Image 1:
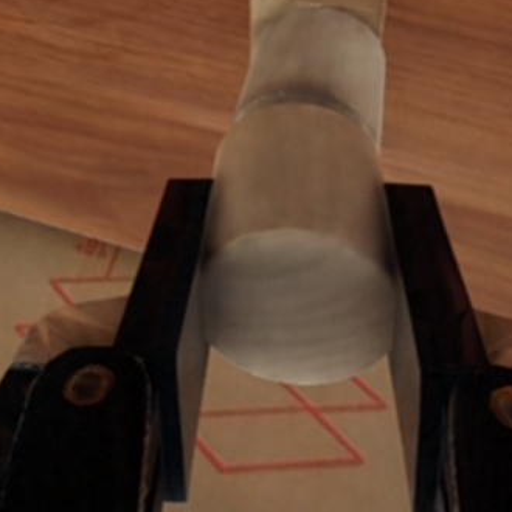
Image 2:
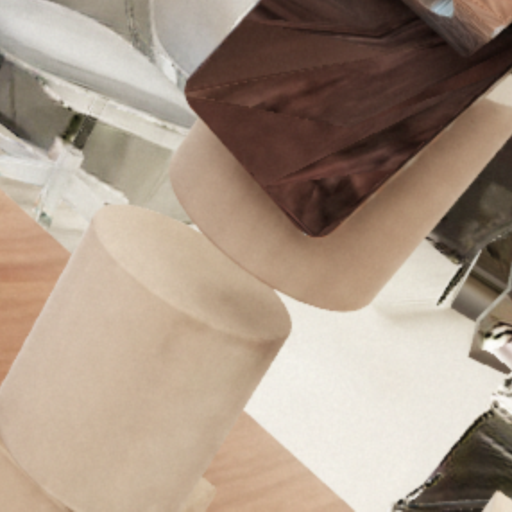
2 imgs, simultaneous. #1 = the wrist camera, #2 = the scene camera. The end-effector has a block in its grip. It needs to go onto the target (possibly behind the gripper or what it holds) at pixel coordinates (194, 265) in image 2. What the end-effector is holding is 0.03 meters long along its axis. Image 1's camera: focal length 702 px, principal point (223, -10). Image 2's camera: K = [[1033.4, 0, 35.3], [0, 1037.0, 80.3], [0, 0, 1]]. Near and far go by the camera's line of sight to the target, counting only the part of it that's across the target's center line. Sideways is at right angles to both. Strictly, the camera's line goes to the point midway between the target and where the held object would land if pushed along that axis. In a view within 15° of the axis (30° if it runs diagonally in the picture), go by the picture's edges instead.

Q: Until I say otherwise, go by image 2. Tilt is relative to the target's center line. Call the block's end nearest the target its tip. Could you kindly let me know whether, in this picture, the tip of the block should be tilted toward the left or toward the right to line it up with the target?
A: The tip should be tilted toward the right.

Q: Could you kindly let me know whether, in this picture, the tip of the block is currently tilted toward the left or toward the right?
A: The tip is tilted toward the left.

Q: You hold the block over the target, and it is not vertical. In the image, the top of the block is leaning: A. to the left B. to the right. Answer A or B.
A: B

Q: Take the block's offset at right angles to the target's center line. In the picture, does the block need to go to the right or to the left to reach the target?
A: It needs to go to the left.

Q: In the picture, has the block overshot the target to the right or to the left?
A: It has overshot to the right.

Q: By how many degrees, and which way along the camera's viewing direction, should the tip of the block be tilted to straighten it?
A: 9° toward the camera

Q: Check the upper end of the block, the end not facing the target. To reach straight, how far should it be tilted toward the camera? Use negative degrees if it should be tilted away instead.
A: -9°

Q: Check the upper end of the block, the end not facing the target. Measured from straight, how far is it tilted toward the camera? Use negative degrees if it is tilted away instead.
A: 9°

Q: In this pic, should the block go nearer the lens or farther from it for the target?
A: Farther

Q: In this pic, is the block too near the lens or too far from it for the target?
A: Too near

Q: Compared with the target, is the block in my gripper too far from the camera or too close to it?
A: It's too close to the camera.
